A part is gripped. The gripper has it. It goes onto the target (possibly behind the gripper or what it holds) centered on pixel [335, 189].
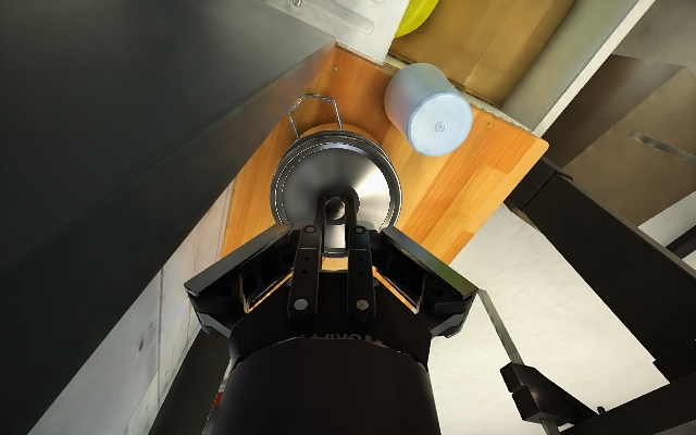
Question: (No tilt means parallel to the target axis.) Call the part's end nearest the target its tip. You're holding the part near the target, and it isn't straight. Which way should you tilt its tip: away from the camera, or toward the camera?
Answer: toward
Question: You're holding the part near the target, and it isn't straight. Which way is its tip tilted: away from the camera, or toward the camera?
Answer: away
